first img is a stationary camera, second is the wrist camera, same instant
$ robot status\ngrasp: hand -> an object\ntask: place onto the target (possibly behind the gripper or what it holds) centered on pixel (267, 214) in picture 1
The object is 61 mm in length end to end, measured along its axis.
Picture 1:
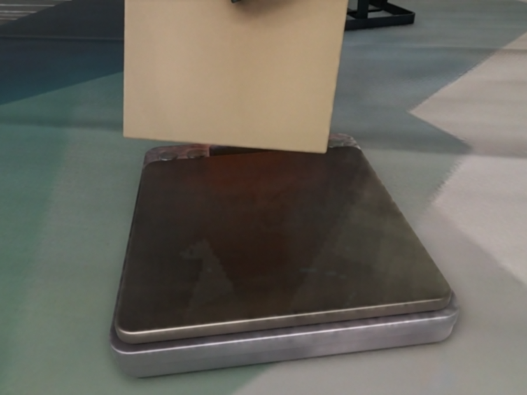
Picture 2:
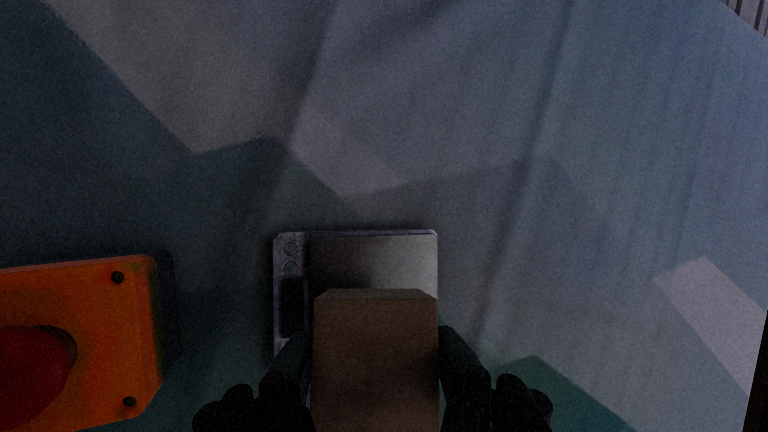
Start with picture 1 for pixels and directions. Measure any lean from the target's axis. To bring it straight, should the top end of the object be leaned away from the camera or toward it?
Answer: Lean it 16 degrees toward the camera.
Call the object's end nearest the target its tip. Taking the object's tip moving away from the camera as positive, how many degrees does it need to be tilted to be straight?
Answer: 16°
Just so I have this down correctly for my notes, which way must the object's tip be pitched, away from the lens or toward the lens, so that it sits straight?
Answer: Away
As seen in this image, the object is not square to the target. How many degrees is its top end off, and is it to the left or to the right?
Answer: 8 degrees, to the right
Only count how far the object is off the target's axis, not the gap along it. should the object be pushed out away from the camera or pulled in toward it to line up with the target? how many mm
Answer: pulled in toward the camera, 10 mm
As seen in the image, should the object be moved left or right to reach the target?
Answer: Right
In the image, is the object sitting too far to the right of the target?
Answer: No
